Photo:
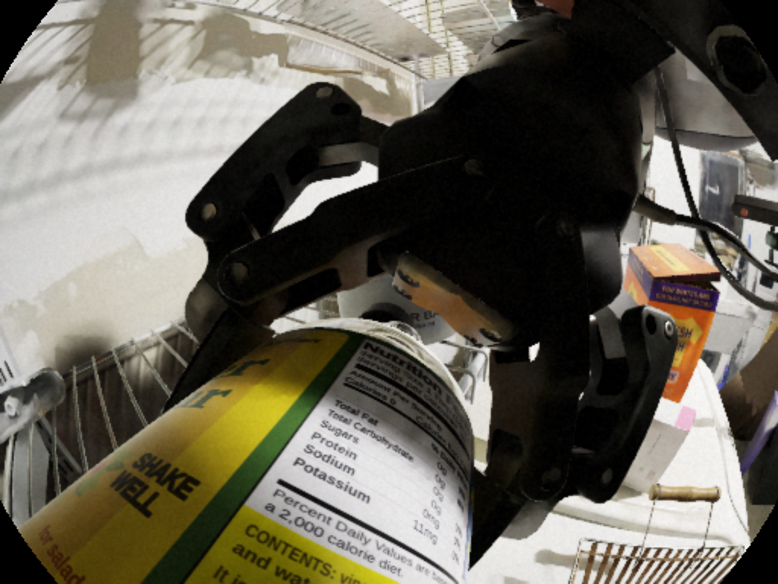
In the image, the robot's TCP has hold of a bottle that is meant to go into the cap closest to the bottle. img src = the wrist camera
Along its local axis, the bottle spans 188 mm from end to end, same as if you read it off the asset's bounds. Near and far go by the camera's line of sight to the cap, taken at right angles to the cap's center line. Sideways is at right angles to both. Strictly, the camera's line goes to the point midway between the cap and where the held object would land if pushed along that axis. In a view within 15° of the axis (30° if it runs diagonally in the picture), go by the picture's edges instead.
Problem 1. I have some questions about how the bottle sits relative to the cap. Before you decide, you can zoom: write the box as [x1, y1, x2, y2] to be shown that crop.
[290, 260, 530, 500]
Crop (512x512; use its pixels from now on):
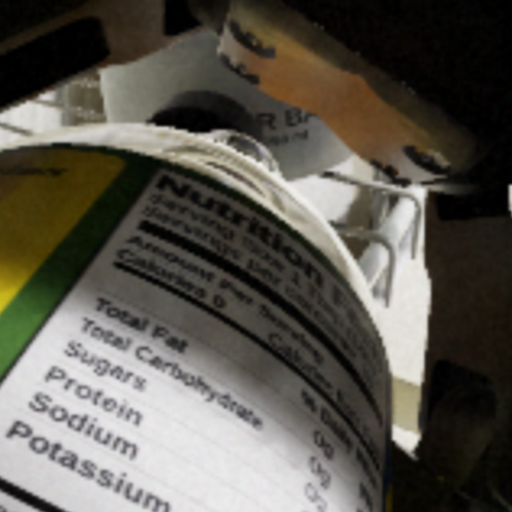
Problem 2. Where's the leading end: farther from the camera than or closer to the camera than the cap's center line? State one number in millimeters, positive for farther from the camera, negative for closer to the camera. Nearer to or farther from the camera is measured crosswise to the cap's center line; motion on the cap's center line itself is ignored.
-4.1
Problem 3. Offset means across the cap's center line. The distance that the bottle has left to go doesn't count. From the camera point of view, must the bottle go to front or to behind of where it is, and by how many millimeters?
To behind, 4.1 mm
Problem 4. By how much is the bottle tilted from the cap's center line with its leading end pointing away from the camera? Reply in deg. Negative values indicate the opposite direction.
7
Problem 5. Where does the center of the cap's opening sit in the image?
(194, 166)
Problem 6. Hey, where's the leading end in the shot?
(226, 182)
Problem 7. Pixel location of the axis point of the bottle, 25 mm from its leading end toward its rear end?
(197, 236)
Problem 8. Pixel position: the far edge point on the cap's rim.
(171, 206)
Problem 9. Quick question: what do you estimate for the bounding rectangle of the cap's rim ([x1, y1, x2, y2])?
[139, 112, 251, 216]
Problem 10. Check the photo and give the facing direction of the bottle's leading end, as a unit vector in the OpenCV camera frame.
[0.24, -0.25, 0.94]
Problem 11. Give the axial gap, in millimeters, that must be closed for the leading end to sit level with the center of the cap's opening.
4.8 mm
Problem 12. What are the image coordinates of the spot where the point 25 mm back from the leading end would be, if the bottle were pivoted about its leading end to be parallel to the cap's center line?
(191, 248)
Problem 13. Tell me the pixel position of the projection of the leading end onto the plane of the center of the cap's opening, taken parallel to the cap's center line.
(232, 171)
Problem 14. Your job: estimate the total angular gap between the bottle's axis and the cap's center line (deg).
7
